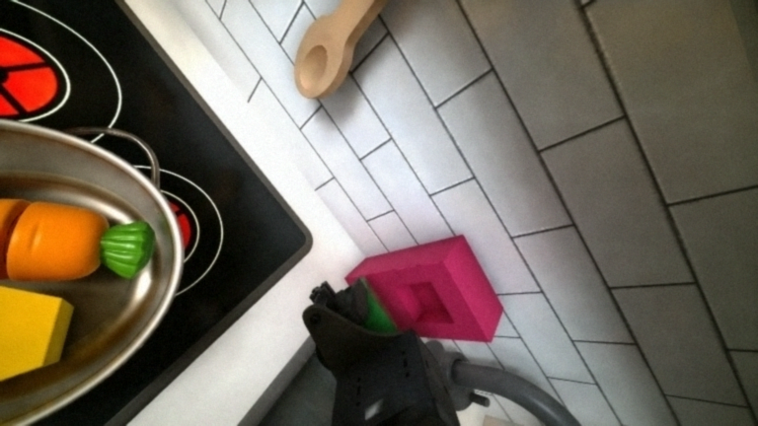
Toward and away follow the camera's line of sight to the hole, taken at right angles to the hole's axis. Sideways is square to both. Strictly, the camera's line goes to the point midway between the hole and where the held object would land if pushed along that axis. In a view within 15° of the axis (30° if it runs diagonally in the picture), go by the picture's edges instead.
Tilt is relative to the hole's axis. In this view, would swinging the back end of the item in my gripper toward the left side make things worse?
Yes
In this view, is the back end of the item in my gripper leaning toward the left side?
Yes
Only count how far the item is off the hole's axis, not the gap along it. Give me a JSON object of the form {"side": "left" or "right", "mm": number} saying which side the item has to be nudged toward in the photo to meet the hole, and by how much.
{"side": "right", "mm": 24.5}
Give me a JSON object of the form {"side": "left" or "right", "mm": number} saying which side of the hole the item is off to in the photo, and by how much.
{"side": "left", "mm": 24.5}
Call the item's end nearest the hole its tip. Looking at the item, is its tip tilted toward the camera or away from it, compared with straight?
toward
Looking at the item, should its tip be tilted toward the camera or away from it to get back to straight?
away
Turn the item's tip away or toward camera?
away
